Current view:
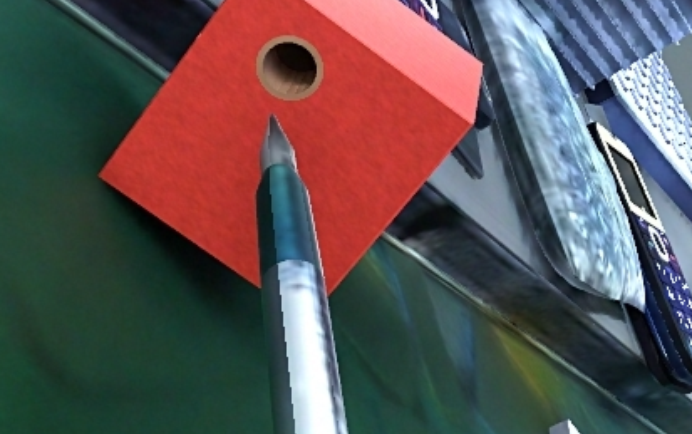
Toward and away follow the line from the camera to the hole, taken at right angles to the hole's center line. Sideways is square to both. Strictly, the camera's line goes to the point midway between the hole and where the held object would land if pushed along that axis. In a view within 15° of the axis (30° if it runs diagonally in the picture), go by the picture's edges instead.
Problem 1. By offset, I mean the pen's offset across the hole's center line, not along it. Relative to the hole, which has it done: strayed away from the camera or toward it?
away
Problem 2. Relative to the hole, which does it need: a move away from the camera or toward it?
toward
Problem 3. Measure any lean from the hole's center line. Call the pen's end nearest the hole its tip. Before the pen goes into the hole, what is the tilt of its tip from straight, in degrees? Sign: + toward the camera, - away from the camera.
+3°
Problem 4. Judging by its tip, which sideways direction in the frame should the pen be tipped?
Right
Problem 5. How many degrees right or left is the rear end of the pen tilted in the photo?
17° right.
